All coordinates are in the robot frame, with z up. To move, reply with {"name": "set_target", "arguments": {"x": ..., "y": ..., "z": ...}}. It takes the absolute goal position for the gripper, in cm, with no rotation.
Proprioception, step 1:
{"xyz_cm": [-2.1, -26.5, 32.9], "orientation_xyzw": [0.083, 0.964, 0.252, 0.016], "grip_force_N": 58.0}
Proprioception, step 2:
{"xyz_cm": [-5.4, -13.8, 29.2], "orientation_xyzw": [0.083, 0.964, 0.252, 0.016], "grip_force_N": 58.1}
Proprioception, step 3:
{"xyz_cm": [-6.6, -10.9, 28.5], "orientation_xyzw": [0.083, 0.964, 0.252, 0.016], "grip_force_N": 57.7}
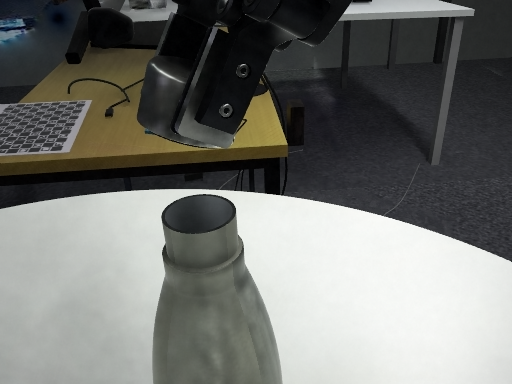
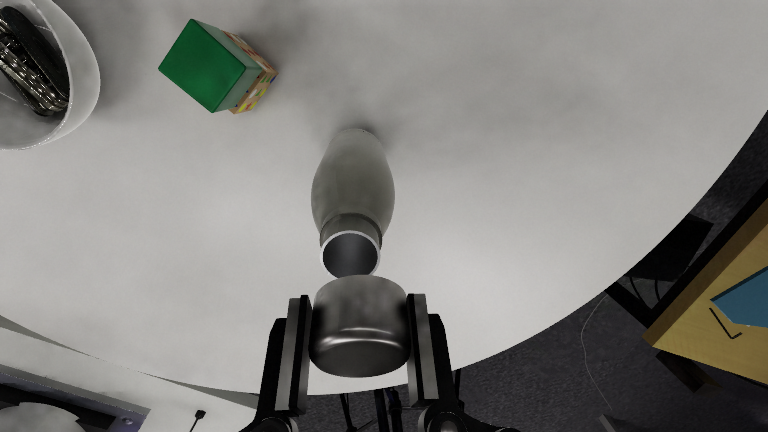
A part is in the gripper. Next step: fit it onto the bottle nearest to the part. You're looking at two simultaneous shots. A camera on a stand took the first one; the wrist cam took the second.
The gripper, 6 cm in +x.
{"name": "set_target", "arguments": {"x": -0.6, "y": -10.9, "z": 28.5}}

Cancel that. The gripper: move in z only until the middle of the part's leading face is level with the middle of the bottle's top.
{"name": "set_target", "arguments": {"x": -6.6, "y": -10.9, "z": 25.0}}

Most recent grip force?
57.7 N

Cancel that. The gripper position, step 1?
[-2.1, -26.5, 32.9]
